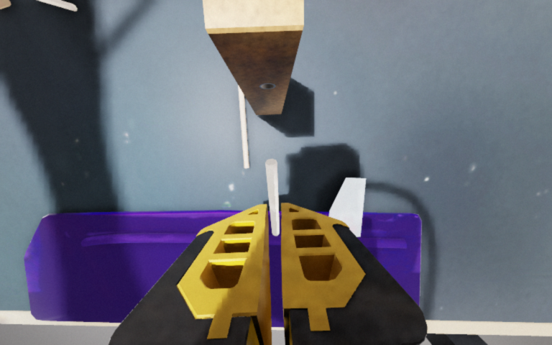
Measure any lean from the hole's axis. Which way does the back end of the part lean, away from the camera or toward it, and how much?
Away from the camera, 32 degrees.

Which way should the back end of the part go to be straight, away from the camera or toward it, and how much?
Toward the camera, 32 degrees.

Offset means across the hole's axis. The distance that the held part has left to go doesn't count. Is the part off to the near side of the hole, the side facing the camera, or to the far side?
near

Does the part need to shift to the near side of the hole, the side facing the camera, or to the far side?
far

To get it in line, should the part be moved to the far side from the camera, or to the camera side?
To the far side from the camera, 5.3 mm.
